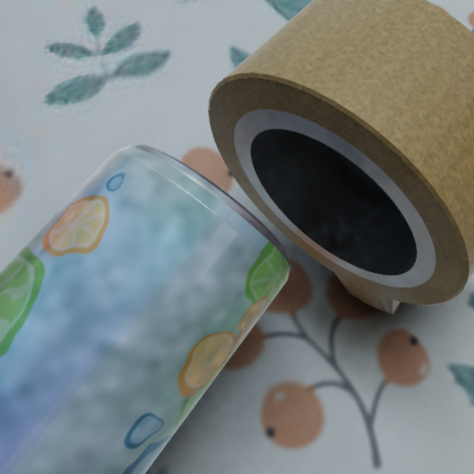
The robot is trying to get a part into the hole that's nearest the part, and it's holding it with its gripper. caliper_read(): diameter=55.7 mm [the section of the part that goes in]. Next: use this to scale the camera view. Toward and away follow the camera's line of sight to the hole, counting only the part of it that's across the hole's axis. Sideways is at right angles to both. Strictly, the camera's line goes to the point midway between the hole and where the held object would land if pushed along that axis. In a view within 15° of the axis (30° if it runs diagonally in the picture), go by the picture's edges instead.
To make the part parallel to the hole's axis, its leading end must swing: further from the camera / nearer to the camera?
Further
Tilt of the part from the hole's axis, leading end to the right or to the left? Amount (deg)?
4° left
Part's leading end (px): (218, 206)
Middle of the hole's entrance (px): (331, 210)
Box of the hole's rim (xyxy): [250, 129, 416, 275]
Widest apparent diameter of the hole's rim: 204 px
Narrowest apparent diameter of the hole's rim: 85 px
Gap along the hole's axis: 17.2 mm
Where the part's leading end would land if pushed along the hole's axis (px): (257, 165)
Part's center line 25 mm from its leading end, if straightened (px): (153, 272)
